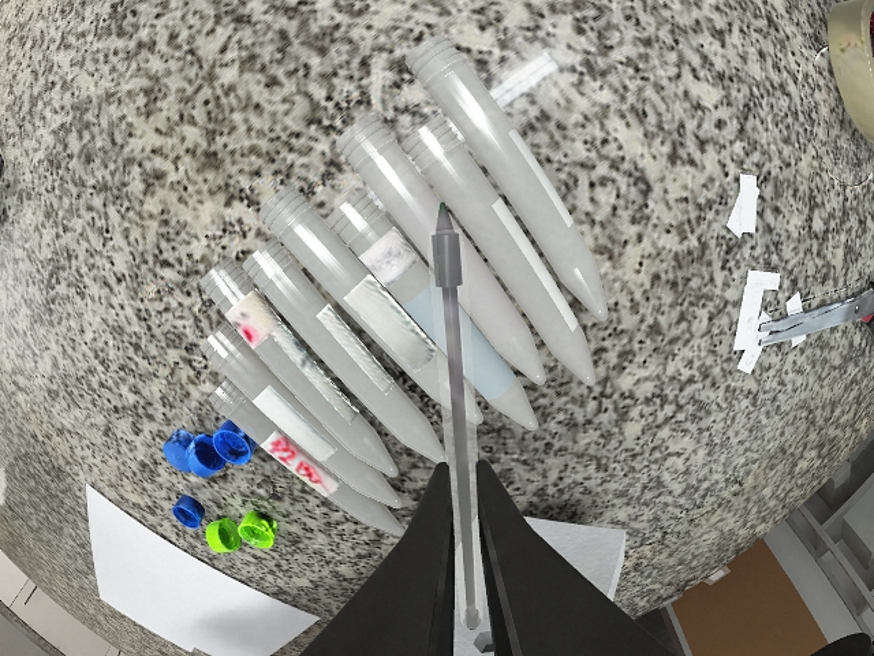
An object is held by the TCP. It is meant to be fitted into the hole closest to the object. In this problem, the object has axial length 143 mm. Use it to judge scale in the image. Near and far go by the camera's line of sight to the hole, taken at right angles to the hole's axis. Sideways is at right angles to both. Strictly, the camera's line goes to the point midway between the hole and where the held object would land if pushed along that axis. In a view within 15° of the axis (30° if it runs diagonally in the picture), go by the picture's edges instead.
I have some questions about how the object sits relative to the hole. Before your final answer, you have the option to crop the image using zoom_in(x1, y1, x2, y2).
zoom_in(390, 516, 530, 656)
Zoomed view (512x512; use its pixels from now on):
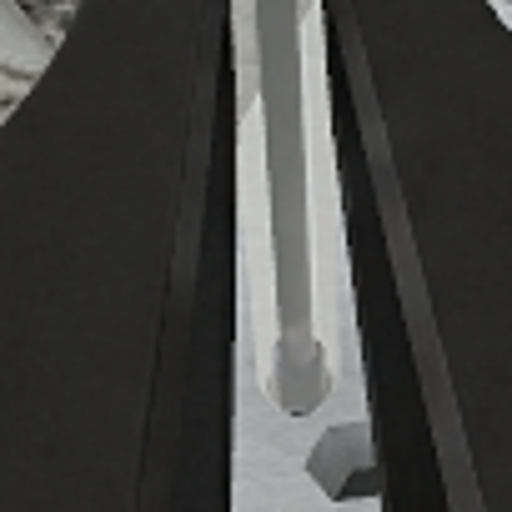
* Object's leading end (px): [299, 393]
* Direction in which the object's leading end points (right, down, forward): [0.08, 0.96, 0.27]
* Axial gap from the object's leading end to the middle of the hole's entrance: 14 mm
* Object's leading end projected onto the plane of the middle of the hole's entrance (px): [326, 440]
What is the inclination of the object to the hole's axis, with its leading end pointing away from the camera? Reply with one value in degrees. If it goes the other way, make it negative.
-2
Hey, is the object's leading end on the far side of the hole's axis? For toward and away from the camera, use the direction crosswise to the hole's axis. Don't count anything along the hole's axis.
Yes
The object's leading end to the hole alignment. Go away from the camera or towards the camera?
Towards
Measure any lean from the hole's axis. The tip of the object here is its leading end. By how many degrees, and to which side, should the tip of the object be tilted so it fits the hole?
12° to the right
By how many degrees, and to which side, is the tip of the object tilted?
12° to the left
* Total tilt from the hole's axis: 13°
